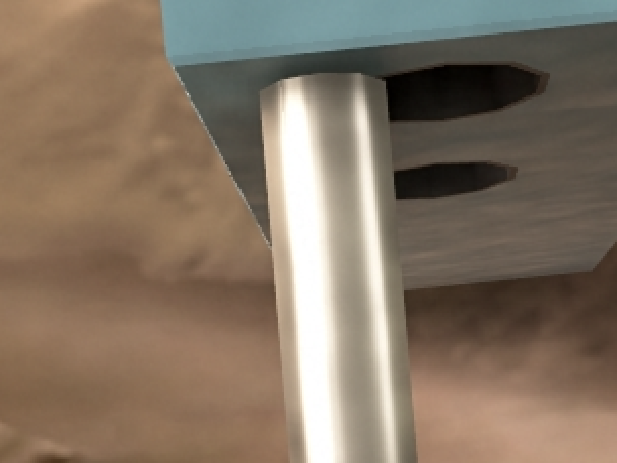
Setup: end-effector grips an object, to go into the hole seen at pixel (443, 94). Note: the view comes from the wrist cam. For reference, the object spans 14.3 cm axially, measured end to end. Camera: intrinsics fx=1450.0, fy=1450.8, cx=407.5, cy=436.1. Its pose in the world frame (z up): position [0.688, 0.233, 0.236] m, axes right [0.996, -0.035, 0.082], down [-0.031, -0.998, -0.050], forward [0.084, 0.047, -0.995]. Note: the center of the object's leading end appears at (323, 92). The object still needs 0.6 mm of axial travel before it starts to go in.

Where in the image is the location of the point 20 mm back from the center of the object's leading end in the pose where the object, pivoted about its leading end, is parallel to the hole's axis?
(352, 381)

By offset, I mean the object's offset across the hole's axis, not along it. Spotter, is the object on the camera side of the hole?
Yes

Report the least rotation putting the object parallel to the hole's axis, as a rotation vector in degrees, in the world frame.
[0, 0, 1]

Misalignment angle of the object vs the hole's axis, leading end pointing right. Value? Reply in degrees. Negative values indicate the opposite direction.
1

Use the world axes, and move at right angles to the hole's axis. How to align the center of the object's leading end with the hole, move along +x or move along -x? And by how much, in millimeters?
+x, 8.9 mm

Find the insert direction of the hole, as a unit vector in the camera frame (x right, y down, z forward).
[-0.10, -0.99, 0.04]

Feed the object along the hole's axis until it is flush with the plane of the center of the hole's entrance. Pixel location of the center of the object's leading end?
(322, 83)

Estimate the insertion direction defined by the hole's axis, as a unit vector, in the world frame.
[-0.07, 1.00, 0.00]

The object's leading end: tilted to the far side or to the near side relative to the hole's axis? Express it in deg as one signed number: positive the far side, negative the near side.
0

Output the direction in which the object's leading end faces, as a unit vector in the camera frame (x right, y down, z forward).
[-0.08, -1.00, 0.04]
